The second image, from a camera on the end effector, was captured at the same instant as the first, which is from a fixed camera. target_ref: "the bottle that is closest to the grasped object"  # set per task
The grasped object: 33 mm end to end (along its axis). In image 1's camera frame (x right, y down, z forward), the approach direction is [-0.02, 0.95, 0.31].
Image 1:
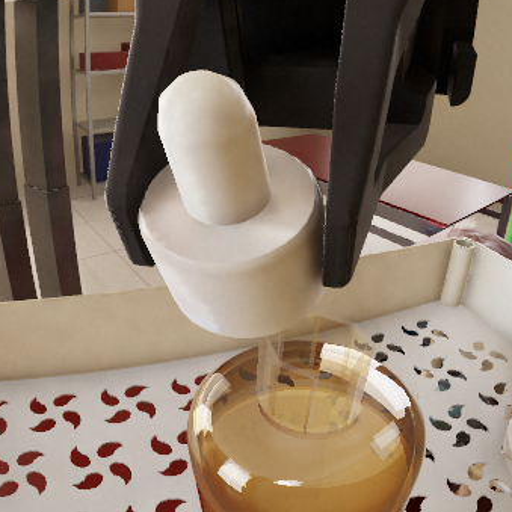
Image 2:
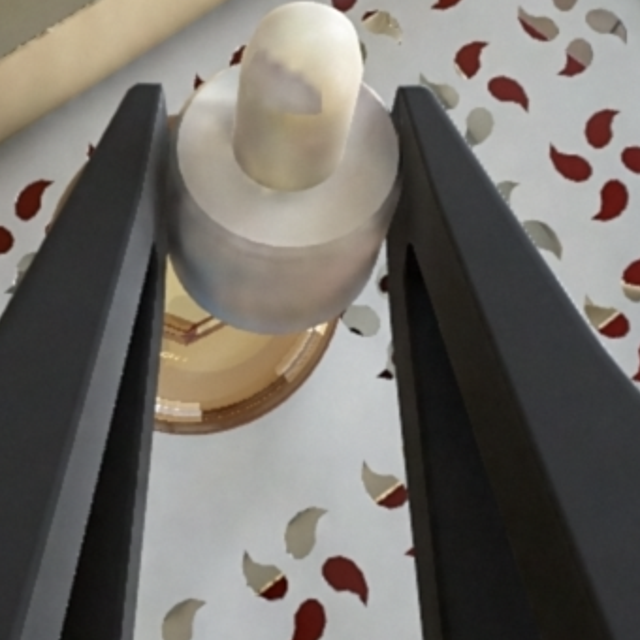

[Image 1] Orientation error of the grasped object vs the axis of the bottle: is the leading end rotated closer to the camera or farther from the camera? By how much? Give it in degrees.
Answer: 25° farther

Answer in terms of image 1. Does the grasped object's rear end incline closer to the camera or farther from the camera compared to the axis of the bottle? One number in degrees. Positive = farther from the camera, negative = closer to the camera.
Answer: -25

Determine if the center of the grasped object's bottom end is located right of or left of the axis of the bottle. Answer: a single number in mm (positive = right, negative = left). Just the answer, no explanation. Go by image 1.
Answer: -12.0

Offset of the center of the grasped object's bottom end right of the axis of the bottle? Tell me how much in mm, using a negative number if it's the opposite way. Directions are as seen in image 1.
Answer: -12.0

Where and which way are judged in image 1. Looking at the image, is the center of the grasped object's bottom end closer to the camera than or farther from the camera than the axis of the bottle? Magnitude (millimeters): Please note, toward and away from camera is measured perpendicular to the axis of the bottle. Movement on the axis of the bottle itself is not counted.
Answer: 3.1 mm closer

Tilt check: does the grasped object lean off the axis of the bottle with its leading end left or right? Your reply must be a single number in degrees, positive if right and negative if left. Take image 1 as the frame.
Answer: +4
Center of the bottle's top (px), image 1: (316, 341)
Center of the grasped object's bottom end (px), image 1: (248, 268)
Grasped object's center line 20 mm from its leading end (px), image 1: (234, 167)
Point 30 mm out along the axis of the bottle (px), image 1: (335, 174)
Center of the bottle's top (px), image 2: (183, 263)
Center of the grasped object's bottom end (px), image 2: (272, 225)
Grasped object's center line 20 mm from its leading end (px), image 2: (277, 128)
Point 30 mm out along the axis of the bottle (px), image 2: (151, 268)
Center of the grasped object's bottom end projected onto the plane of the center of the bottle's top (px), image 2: (272, 229)
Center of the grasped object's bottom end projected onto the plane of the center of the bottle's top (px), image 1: (245, 347)
